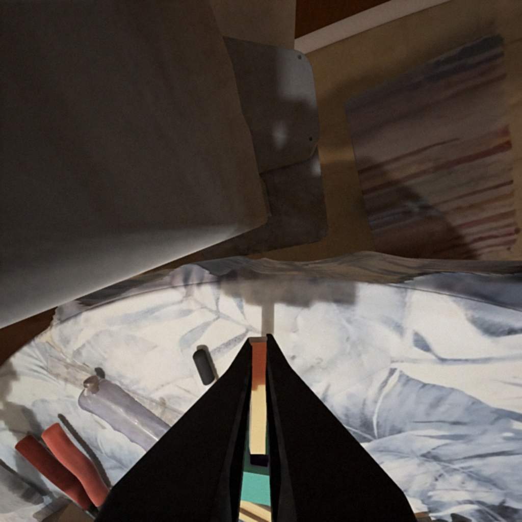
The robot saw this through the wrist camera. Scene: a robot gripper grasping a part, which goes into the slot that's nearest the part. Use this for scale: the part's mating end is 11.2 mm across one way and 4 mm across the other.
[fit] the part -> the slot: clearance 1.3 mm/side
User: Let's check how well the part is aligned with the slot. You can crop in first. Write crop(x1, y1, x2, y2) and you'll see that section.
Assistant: crop(170, 380, 300, 510)
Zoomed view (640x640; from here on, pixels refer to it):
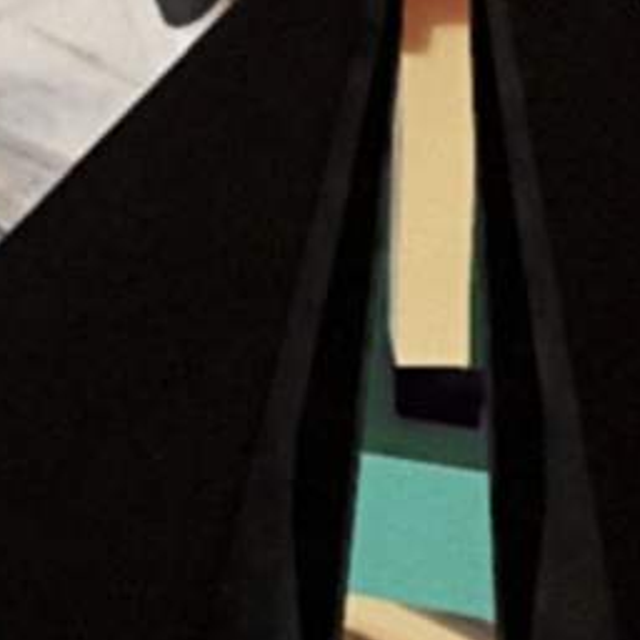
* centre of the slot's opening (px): (434, 392)
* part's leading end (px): (428, 348)
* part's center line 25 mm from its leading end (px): (428, 232)
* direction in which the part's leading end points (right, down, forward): [-0.01, 0.94, 0.33]
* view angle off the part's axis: 25 degrees
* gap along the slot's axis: 14.0 mm
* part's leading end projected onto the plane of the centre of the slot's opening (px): (428, 418)
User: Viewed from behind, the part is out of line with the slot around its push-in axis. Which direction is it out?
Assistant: Counterclockwise
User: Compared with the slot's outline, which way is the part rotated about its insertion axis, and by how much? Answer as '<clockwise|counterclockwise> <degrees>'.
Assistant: counterclockwise 6
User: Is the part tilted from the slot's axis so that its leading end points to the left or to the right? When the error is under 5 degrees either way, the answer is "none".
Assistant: none
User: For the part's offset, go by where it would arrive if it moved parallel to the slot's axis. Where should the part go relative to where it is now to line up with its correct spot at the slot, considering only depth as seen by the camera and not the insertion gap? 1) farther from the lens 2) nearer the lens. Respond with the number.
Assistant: 1
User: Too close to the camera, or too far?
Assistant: Too close.
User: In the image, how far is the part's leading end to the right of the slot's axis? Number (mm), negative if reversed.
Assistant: -0.9
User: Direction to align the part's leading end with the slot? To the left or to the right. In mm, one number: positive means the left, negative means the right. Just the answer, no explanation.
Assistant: -0.9
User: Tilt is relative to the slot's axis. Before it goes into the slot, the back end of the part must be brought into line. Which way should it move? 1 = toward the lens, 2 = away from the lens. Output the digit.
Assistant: 2
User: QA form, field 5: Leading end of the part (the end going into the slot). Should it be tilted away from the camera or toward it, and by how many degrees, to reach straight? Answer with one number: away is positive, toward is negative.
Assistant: -5°
